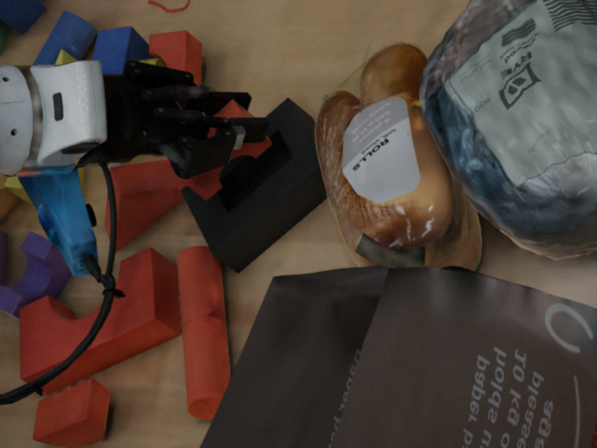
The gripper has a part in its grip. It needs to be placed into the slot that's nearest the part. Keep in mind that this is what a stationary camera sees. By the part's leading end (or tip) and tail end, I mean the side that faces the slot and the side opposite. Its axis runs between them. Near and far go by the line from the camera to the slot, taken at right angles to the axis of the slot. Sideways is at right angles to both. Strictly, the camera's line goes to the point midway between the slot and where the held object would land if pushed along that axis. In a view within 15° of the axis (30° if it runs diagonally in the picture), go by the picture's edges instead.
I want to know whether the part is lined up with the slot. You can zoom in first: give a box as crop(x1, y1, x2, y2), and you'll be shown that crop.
crop(130, 70, 330, 270)
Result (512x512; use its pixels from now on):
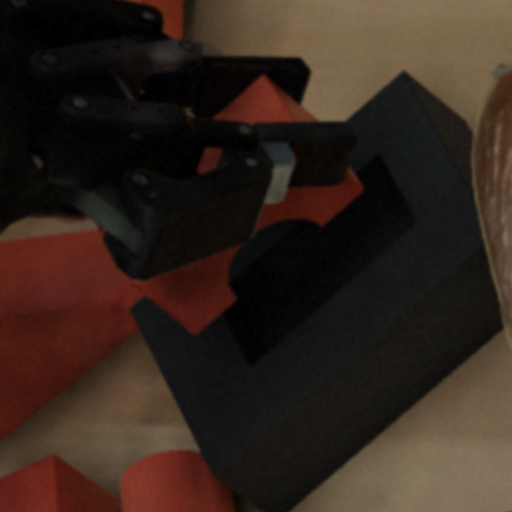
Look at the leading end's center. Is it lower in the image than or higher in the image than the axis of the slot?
Lower
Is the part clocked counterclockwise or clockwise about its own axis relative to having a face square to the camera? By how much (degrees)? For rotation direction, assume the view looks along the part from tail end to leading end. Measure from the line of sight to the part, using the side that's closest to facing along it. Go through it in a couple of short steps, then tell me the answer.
Across its leading end, its midline runs from (174, 302) to (343, 156)
Square to the camera, that would run from (185, 315) to (331, 142)
So it's rolled about 13° clockwise
So: Clockwise, 13 deg
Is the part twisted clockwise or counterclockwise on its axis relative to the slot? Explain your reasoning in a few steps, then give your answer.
Across its leading end, its midline runs from (174, 302) to (343, 156)
Matched to the slot, that would run from (172, 298) to (345, 159)
So it's rolled about 3° counterclockwise
So: Counterclockwise
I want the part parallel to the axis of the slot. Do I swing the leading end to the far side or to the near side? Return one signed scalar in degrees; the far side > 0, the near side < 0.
-4
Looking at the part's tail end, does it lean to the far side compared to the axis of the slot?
No
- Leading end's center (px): (258, 229)
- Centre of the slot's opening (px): (314, 260)
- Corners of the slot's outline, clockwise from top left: (213, 296), (379, 152), (418, 222), (249, 367)
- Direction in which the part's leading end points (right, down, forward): [0.51, 0.43, 0.75]
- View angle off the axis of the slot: 47 deg
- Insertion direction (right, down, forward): [0.57, 0.43, 0.70]
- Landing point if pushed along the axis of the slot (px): (308, 267)
